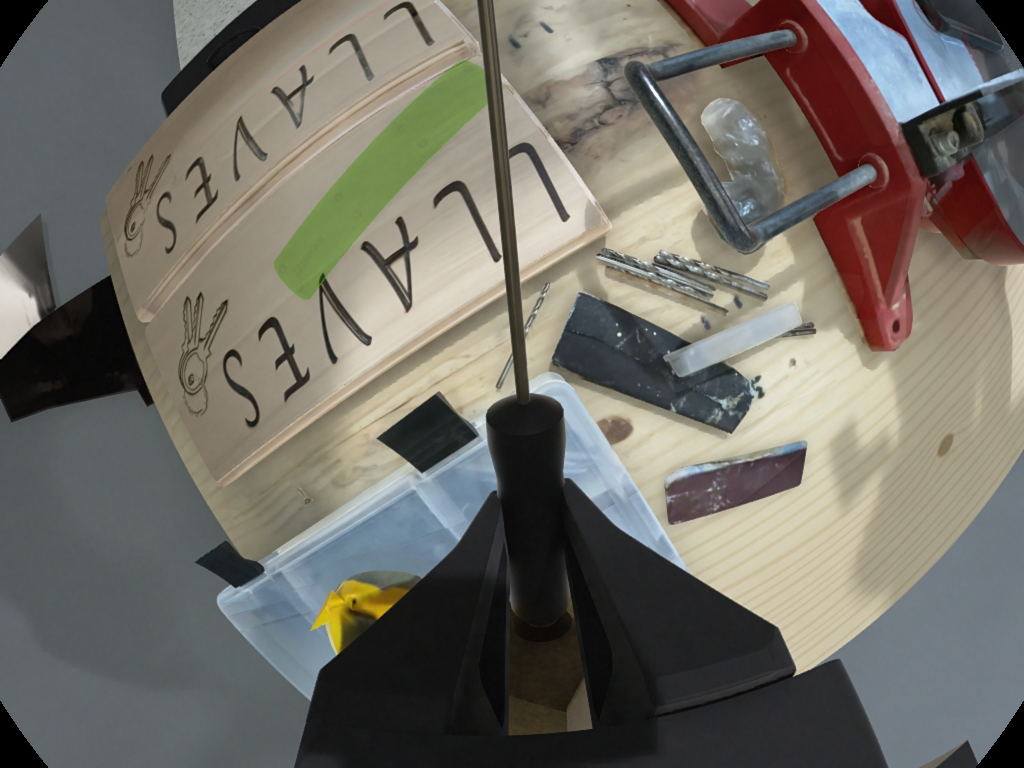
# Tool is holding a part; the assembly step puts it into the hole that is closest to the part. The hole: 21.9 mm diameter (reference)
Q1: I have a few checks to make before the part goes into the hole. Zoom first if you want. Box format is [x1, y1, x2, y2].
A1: [410, 350, 740, 680]
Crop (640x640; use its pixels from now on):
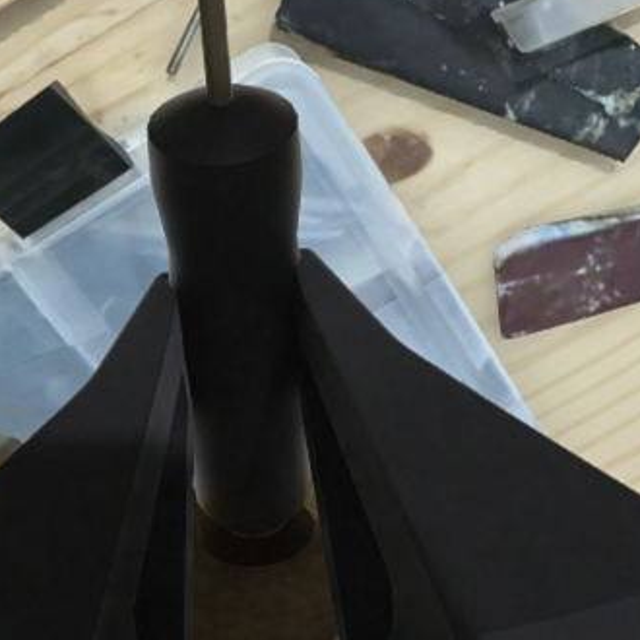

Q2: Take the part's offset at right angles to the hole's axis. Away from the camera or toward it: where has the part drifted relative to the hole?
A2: Away from it

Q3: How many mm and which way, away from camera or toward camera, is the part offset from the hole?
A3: 1.6 mm away from the camera.

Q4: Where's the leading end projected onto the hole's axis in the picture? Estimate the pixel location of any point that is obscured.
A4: (255,512)

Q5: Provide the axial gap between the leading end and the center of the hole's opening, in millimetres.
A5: 4.2

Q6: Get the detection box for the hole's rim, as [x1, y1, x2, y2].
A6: [198, 493, 314, 566]

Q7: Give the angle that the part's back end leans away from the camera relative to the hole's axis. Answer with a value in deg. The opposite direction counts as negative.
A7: -19

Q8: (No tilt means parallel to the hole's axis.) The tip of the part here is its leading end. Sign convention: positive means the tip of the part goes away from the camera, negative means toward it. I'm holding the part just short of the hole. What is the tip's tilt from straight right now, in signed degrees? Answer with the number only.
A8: 19

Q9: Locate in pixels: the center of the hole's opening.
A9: (256,528)

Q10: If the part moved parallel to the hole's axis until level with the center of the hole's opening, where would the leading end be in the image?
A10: (255,522)

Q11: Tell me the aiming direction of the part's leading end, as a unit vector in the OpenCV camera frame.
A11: [0.09, 0.88, 0.47]

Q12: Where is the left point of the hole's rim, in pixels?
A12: (197,532)
